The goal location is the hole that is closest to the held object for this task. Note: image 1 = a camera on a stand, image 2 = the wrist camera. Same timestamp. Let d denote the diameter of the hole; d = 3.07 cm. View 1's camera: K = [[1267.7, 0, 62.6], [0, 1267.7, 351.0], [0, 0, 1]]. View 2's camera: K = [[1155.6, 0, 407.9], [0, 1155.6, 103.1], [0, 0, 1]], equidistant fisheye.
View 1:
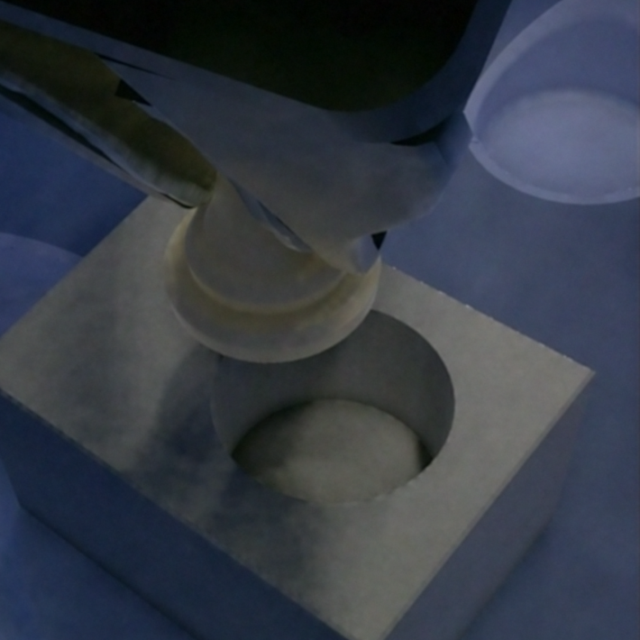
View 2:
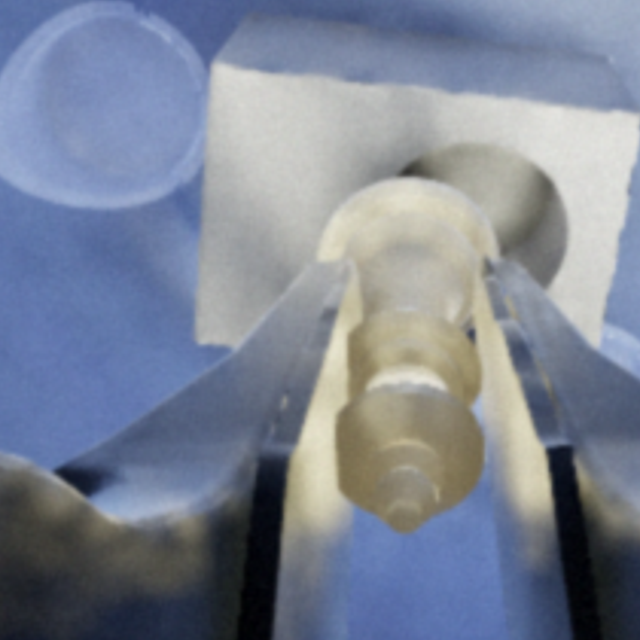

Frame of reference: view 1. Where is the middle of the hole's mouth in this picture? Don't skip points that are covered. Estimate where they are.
(330, 397)
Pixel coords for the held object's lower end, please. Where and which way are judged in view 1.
(271, 277)
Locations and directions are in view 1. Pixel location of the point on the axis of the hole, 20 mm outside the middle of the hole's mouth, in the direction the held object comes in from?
(330, 301)
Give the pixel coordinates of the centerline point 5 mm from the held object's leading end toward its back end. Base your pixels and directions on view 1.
(269, 252)
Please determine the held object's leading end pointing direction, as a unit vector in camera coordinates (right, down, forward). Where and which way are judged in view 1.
[0.17, 0.57, 0.80]
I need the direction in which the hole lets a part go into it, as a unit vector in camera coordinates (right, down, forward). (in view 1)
[0.17, 0.58, 0.79]
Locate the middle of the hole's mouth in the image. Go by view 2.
(471, 235)
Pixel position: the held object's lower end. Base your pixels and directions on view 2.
(408, 260)
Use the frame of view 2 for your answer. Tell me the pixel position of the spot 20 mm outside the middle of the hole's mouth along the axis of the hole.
(477, 289)
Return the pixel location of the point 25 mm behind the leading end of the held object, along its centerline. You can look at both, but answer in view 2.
(407, 344)
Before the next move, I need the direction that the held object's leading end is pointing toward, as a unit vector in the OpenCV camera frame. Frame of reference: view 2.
[0.01, -0.29, 0.96]
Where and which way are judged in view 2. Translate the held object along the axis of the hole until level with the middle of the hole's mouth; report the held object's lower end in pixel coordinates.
(409, 219)
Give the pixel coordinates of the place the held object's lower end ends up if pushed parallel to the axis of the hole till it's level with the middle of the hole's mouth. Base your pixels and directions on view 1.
(275, 353)
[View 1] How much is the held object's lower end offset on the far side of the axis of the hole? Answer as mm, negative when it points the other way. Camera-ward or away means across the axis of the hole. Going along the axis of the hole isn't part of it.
7
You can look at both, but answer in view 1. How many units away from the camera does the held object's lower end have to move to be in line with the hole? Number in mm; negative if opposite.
-7
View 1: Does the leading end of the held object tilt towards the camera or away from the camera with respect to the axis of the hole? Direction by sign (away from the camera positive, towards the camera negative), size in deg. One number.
1
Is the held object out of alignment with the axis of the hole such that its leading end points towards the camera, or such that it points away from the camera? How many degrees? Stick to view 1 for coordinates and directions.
1 degree away
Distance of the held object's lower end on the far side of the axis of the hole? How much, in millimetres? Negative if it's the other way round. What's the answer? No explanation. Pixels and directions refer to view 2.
-3
